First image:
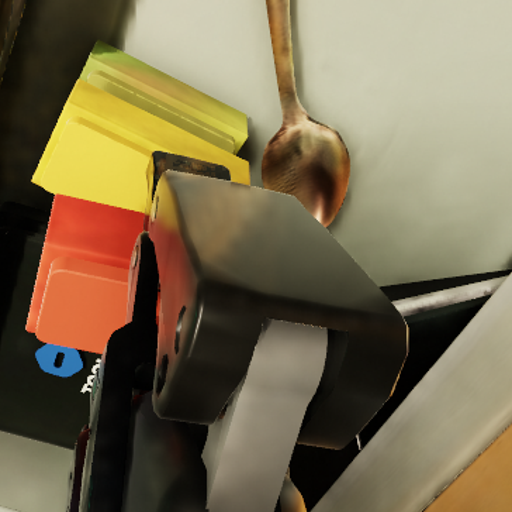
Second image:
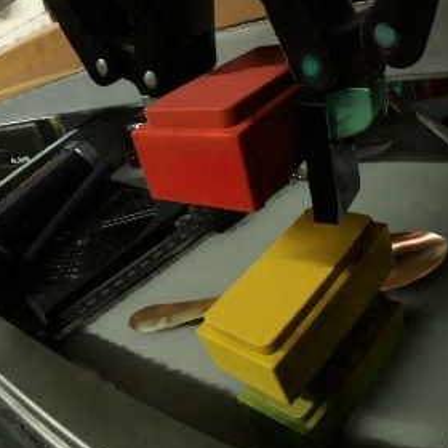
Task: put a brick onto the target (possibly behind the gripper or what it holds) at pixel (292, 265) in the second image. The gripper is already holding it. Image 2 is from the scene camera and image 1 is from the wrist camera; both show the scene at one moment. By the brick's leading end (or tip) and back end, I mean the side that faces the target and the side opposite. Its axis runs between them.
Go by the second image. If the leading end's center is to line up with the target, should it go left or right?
Left

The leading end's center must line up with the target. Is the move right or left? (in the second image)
Left

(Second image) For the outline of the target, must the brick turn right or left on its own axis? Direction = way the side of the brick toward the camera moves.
Left

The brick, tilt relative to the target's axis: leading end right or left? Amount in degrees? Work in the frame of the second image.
Left, 8°

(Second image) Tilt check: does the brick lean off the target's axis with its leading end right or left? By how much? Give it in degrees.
Left, 8°

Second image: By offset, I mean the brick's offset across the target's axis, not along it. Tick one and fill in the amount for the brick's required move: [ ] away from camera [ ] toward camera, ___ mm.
Toward camera, 9.9 mm

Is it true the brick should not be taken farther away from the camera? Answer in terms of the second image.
Yes
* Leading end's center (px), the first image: (161, 263)
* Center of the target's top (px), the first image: (137, 194)
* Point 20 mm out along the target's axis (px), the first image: (129, 230)
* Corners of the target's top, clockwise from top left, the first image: (67, 117), (241, 201), (198, 262), (36, 187)
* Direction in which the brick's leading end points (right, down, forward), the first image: [0.05, -0.66, 0.75]
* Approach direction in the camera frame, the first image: [0.12, -0.56, 0.82]
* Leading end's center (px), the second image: (263, 149)
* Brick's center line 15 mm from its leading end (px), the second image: (253, 99)
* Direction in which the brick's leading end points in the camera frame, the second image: [0.22, 0.88, 0.42]
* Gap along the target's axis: 35.2 mm
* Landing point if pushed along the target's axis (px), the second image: (297, 243)
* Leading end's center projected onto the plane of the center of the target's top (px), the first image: (170, 194)

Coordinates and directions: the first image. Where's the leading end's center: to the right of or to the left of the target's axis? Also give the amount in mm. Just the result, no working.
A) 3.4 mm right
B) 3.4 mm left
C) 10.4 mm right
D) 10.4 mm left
C

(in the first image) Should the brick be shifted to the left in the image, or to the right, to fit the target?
It should be shifted to the left.

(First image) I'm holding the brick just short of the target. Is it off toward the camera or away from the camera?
It's off toward the camera.

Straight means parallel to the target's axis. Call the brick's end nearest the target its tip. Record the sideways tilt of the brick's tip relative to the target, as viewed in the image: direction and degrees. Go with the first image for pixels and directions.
Left, 5°

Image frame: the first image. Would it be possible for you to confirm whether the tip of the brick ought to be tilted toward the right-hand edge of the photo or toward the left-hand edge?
It ought to be tilted toward the right-hand edge.
